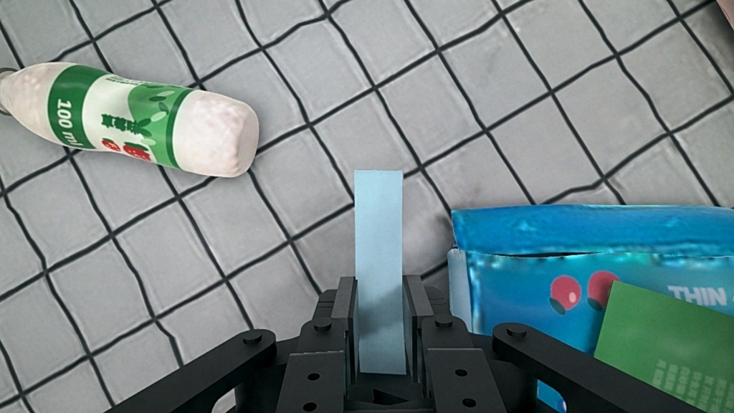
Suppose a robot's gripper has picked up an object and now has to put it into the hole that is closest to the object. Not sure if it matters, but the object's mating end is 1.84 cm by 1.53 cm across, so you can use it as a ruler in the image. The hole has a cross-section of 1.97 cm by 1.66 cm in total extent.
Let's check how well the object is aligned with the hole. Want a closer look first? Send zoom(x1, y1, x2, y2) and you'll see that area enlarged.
zoom(290, 153, 550, 413)
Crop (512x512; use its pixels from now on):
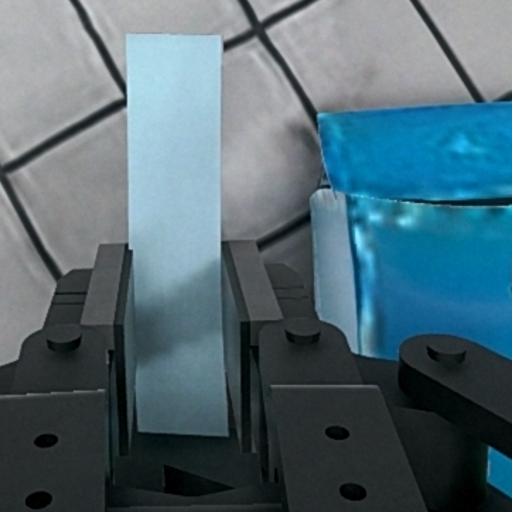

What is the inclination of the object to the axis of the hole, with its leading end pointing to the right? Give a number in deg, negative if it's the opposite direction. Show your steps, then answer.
Leading end at (184, 411)
50 mm back along its center line: (179, 169)
If it were straight, that would be at (174, 168)
The difference has a component of 4.4 px to the right
At about 5.35 px/mm, that's 4.4 / 5.35 = 0.8 mm
Its tail end leans asin(0.8 / 50) = 1° that way, so its leading end points to the left
Final answer: -1

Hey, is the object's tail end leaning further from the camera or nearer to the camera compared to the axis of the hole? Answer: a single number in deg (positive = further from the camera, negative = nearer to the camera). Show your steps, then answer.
Leading end at (184, 411)
50 mm back along its center line: (179, 169)
If it were straight, that would be at (174, 168)
The difference has a component of 1.2 px nearer to the camera
At about 1.38 px/mm, that's 1.2 / 1.38 = 0.9 mm
Its tail end leans asin(0.9 / 50) = 1° that way, so its leading end points further from the camera
Final answer: -1

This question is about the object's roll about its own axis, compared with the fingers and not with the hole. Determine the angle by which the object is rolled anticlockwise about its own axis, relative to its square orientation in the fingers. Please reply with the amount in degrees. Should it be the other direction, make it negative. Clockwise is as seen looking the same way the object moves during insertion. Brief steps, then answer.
Across its leading end, its midline runs from (140, 408) to (229, 413)
Square in the fingers, that would run from (139, 412) to (229, 410)
So it's rolled about 7° clockwise
Final answer: -7

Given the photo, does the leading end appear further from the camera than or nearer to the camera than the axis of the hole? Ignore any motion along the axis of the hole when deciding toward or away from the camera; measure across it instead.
nearer

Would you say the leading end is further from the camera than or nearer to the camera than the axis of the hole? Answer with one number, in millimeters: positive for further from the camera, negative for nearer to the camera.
-4.3

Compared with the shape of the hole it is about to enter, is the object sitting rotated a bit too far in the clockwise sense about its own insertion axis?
Yes

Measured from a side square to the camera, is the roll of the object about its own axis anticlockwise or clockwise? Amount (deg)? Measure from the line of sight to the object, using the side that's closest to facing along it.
6° clockwise

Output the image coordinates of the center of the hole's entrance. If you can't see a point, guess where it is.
(184, 405)

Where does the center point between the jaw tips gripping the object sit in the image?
(178, 303)

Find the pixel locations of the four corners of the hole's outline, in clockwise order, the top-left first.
(138, 385), (229, 383), (235, 427), (134, 430)

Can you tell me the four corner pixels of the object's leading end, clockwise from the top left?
(145, 388), (230, 392), (227, 436), (133, 431)

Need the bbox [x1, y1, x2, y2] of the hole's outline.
[134, 383, 235, 430]

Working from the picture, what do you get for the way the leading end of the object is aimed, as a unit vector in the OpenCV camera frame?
[0.03, 0.98, 0.20]

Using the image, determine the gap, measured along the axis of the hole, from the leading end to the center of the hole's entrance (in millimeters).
1.4

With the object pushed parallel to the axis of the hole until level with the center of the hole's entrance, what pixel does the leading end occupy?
(184, 417)
